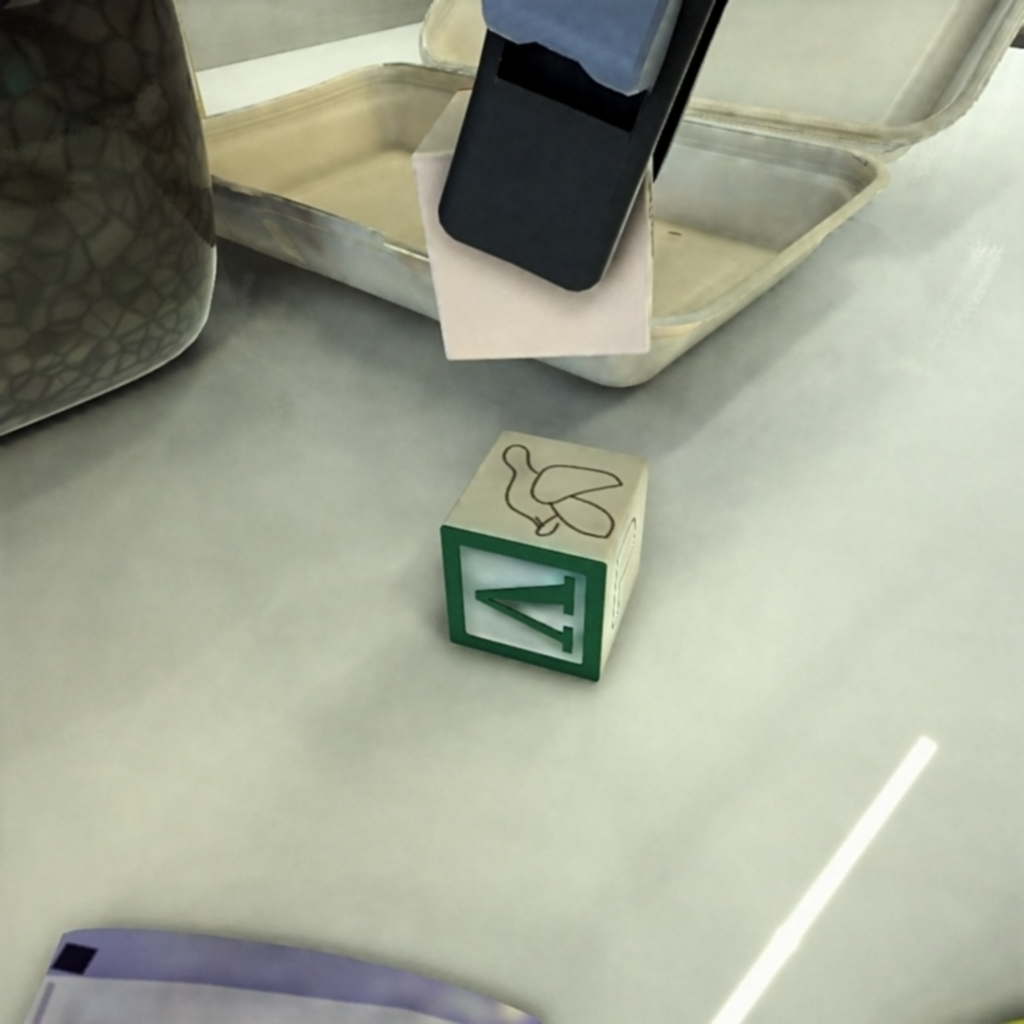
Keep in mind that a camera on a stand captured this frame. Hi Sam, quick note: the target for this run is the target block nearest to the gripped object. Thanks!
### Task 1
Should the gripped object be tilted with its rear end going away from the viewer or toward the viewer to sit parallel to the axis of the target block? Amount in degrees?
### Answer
1° toward
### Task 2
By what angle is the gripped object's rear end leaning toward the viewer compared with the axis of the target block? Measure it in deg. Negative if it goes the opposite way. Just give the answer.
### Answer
-1
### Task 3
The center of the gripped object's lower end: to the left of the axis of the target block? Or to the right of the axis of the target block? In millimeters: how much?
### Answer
0.8 mm right
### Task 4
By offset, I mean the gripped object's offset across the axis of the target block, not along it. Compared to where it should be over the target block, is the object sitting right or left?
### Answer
right
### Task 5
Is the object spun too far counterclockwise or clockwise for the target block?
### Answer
Counterclockwise
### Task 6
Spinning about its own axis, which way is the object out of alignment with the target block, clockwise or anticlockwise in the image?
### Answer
It's out anticlockwise.
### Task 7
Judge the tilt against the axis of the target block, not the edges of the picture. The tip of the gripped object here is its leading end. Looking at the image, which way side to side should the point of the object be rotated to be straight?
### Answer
Left
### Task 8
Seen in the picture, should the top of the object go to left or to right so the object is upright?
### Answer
right
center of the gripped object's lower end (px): [556, 309]
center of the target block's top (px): [549, 490]
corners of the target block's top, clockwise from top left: [502, 427], [652, 456], [607, 566], [437, 526]
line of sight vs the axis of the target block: 52°
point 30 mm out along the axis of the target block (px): [551, 340]
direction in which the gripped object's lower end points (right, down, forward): [0.12, 0.78, 0.62]
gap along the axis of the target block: 35.3 mm
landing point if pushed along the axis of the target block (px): [554, 490]
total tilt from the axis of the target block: 6°
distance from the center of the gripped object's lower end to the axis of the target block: 0.8 mm
